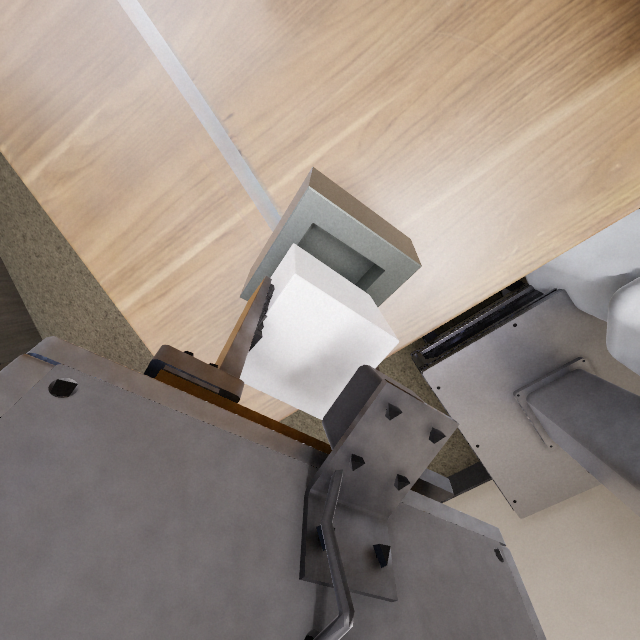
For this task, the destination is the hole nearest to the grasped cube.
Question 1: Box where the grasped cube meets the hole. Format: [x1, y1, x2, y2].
[210, 210, 480, 480]
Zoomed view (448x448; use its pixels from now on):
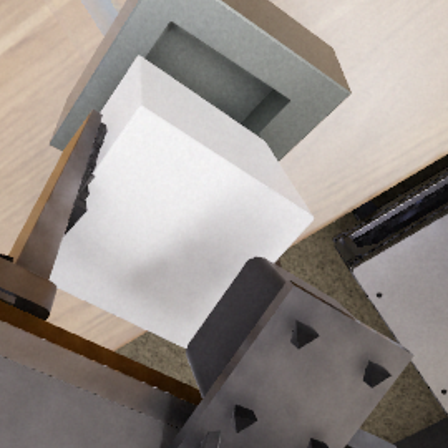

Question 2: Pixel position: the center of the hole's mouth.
(190,114)

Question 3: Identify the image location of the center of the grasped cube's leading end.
(160,161)

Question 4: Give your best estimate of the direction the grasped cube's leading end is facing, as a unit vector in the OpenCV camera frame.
[-0.09, -0.44, 0.89]

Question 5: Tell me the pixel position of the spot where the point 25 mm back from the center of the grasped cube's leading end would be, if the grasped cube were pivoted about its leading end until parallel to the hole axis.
(155,201)

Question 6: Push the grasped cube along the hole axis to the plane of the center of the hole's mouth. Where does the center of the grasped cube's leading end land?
(165,119)

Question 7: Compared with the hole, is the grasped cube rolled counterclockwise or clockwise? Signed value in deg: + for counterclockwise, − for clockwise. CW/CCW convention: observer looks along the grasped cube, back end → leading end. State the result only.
-2.1

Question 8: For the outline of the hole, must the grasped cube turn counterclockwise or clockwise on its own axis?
counterclockwise

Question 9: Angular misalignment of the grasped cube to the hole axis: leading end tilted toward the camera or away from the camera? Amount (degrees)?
15.9 deg away

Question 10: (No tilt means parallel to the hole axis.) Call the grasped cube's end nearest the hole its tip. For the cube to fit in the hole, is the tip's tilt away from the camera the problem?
Yes

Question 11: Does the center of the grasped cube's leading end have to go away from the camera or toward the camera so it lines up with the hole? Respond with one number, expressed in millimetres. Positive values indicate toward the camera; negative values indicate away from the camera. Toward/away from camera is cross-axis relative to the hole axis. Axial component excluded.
+4

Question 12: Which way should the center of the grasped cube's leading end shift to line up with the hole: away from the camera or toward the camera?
toward

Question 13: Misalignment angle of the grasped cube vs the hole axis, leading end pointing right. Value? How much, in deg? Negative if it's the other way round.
-6.0

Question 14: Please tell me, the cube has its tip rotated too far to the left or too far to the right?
Too far to the left.

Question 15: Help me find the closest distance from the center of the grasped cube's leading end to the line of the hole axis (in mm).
13

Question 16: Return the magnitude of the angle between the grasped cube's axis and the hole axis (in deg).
17.0
